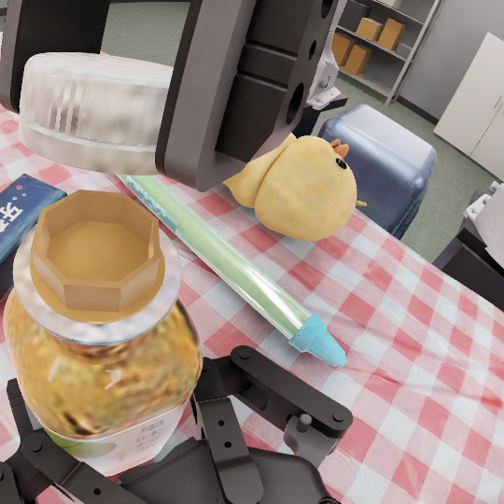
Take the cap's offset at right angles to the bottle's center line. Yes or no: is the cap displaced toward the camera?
No
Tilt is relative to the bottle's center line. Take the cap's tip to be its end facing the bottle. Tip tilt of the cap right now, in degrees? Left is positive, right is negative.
+3°
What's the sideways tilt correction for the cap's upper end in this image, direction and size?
Left, 3°
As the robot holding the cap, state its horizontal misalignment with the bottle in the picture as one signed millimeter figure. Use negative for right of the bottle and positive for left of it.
-2.4 mm
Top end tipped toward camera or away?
away
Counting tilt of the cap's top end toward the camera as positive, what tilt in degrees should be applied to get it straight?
15°
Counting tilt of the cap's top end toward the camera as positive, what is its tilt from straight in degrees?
-15°
